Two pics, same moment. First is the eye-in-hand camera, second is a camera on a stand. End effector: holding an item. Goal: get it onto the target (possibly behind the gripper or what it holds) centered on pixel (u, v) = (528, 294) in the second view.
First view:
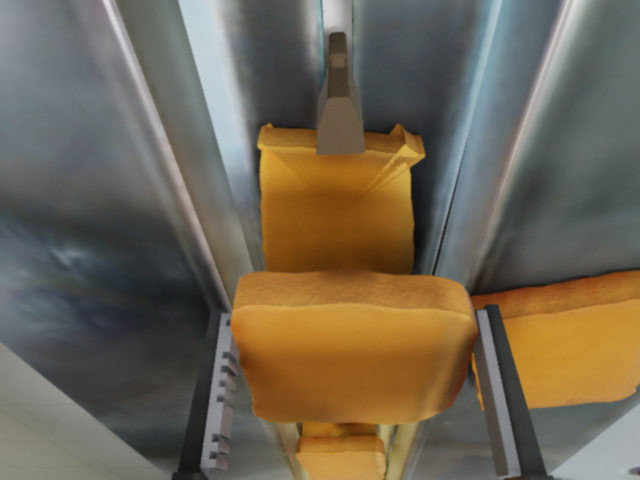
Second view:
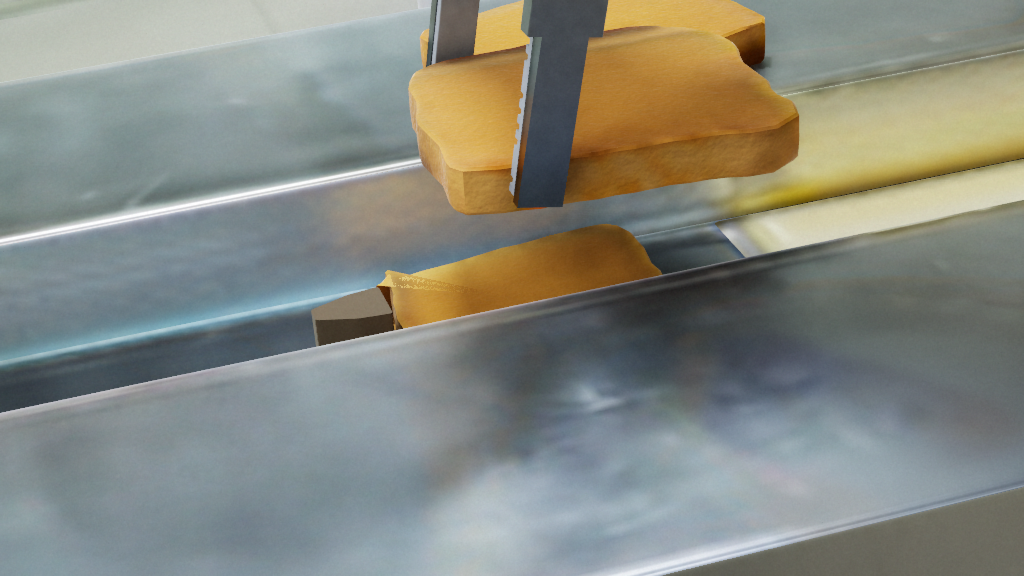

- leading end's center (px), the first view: x=352, y=344
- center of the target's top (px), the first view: x=339, y=225
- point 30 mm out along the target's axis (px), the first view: x=339, y=285
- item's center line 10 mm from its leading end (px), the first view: x=352, y=370
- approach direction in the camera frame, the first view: [0.02, -0.73, 0.68]
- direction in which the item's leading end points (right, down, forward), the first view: [0.02, -0.74, 0.67]
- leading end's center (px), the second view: x=591, y=136
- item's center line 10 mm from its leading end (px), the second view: x=590, y=101
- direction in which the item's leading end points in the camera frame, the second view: [0.06, 0.88, 0.47]
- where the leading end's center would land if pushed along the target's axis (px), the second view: x=599, y=271
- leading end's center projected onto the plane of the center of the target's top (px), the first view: x=349, y=260
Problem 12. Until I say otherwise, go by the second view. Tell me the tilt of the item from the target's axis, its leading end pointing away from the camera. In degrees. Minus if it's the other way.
0
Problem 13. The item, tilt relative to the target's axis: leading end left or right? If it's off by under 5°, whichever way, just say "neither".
neither
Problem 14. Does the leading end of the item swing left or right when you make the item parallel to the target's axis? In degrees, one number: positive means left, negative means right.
-1
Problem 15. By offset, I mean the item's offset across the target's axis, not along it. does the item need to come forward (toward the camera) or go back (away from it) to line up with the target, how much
forward, 10 mm
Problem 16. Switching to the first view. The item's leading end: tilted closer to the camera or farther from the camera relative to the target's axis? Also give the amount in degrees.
closer, 1°
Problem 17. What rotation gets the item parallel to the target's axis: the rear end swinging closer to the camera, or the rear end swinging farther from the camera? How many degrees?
closer, 1°
